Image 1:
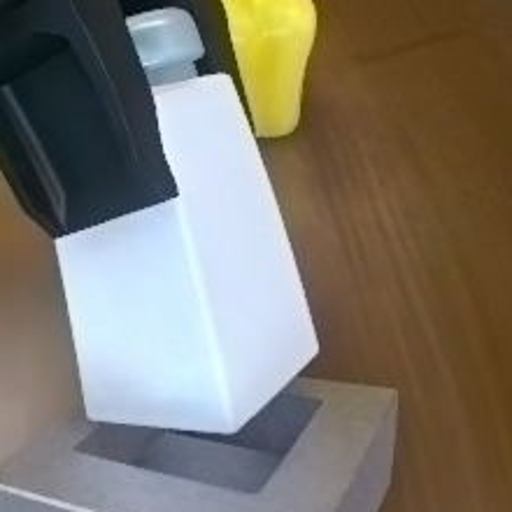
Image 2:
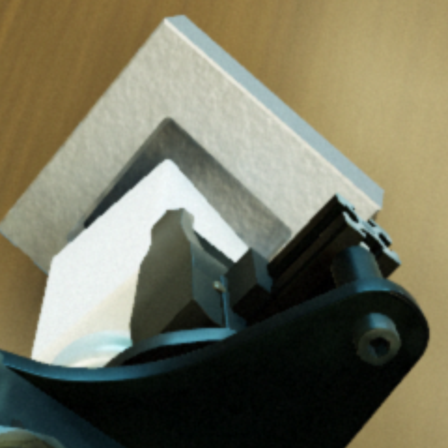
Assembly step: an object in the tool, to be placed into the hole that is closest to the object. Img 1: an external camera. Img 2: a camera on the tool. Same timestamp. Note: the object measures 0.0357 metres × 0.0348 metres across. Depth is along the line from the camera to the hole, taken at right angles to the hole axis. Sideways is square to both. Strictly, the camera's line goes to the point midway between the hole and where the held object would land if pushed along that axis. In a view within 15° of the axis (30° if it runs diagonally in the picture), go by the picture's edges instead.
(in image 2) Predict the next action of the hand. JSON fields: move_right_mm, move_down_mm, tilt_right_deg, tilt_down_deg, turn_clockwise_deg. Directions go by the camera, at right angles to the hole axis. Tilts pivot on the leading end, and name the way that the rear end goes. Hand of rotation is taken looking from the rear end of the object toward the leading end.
{"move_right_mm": 2.2, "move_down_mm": -6.2, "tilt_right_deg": -9, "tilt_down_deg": -5, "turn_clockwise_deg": -8}
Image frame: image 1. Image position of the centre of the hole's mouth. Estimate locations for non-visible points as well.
(203, 425)
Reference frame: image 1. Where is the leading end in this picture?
(206, 388)
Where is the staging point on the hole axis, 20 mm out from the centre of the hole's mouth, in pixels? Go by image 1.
(200, 322)
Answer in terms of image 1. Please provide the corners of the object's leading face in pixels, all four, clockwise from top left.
(82, 423), (184, 352), (323, 350), (234, 437)
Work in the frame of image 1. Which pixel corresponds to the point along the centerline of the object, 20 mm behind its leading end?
(182, 288)
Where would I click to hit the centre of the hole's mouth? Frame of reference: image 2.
(176, 235)
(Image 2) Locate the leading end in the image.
(161, 268)
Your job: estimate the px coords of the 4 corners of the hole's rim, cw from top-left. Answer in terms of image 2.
(166, 114), (297, 230), (185, 351), (61, 241)
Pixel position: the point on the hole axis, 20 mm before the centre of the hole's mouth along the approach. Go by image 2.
(156, 258)
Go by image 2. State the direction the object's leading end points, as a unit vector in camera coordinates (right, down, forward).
[0.08, -0.30, 0.95]
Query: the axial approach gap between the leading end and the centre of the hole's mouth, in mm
5
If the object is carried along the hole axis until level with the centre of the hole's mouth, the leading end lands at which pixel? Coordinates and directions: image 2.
(166, 262)
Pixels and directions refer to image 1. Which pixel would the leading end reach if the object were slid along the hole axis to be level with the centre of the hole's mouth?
(206, 410)
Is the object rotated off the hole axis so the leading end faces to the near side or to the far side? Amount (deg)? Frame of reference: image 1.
3 degrees to the near side
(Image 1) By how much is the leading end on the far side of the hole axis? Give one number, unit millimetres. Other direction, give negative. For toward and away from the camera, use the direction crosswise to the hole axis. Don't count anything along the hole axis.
7
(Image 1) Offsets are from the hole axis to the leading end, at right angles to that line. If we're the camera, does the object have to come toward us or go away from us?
toward us
